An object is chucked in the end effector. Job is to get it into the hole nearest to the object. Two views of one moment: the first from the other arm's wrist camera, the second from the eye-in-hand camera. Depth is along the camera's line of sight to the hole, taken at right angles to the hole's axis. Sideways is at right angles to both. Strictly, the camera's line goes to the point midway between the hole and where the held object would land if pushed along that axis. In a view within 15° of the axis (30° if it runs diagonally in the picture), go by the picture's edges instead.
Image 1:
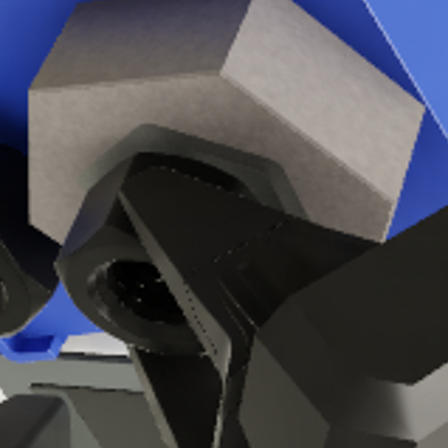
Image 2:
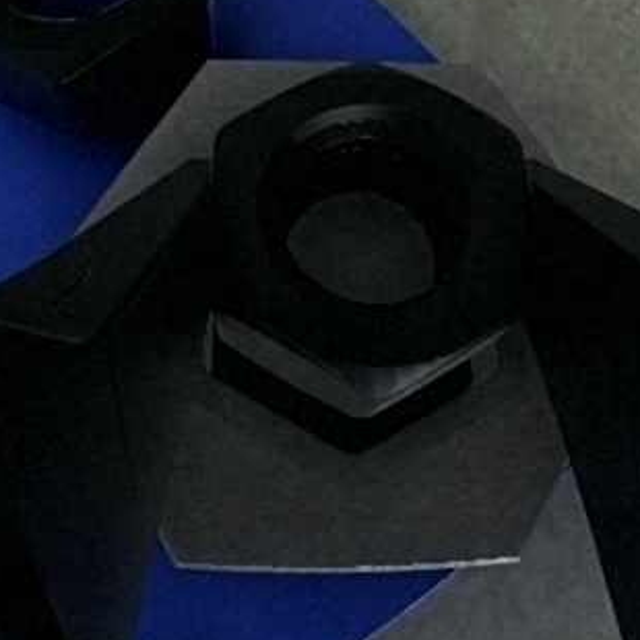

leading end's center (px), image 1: (186, 212)
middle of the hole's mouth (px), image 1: (200, 215)
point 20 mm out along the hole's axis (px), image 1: (173, 281)
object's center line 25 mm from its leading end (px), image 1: (152, 296)
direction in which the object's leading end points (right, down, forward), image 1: [0.24, -0.72, 0.65]
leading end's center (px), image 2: (356, 270)
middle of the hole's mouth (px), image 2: (351, 292)
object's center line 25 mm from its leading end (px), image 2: (375, 213)
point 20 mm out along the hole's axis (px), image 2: (366, 250)
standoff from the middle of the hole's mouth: 1 mm
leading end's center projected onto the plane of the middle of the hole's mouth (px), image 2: (355, 272)
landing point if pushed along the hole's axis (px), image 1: (187, 209)

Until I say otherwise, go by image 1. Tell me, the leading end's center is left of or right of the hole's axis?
left

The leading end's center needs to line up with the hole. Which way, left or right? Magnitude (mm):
right, 3 mm

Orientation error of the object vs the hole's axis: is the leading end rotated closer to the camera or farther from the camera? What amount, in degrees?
0°

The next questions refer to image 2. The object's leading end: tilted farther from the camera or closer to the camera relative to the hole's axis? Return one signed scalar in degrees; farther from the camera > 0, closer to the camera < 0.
1
